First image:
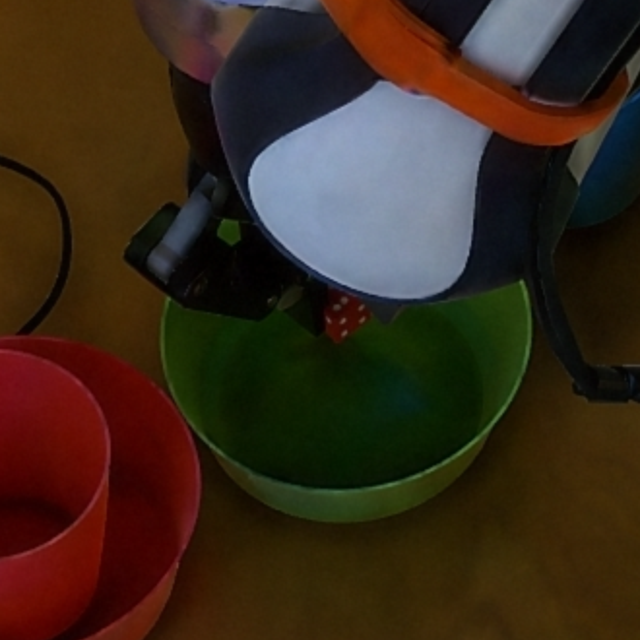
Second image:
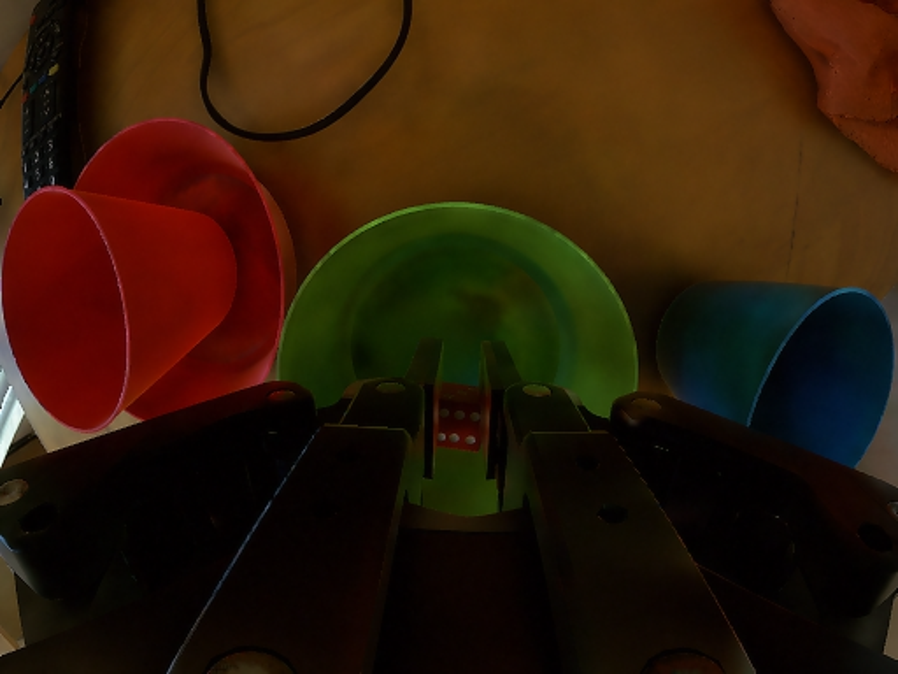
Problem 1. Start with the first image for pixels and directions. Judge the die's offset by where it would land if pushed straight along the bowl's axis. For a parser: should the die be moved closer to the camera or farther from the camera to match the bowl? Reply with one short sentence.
It should be moved closer to the camera.
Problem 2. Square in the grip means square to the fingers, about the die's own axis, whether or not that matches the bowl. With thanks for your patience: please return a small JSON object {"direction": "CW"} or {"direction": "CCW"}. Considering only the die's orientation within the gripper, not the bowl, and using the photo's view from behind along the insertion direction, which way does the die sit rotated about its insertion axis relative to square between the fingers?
{"direction": "CW"}
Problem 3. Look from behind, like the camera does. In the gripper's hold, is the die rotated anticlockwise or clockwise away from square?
It's rotated clockwise by 6 degrees.
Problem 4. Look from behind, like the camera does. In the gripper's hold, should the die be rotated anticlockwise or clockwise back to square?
It should be rotated anticlockwise by 6 degrees.
